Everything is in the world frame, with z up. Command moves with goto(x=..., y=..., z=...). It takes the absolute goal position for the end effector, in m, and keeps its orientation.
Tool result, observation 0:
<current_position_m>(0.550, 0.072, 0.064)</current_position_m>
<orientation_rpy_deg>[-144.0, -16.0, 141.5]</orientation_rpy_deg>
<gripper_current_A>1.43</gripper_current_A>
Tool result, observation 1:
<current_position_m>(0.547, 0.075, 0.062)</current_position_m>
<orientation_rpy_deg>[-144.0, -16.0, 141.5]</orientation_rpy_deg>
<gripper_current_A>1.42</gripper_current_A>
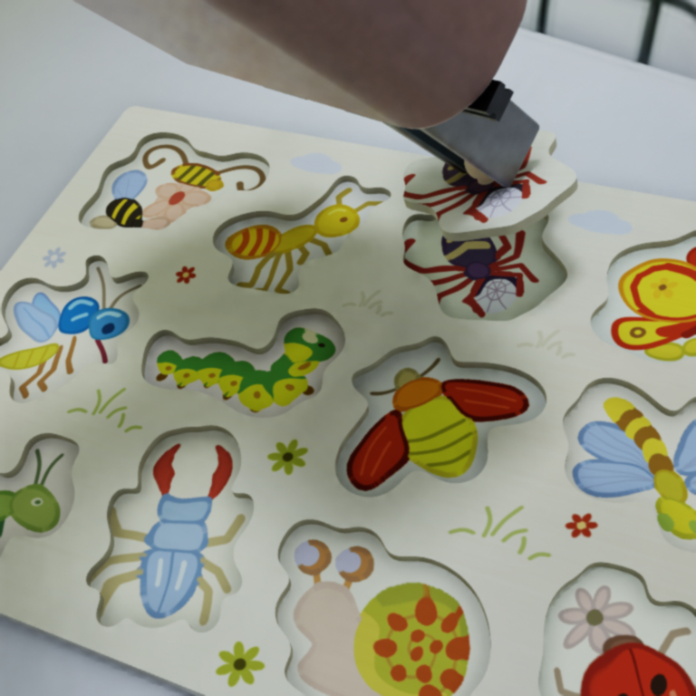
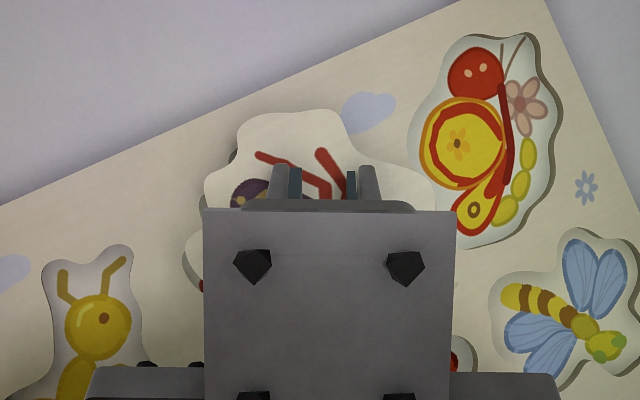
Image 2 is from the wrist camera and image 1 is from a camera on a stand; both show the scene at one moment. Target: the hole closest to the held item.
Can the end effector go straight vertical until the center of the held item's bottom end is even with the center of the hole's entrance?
goto(x=0.547, y=0.075, z=0.032)

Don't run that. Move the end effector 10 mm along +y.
goto(x=0.547, y=0.085, z=0.062)

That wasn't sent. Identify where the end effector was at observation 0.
(0.550, 0.072, 0.064)

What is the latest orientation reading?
[-144.0, -16.0, 141.5]
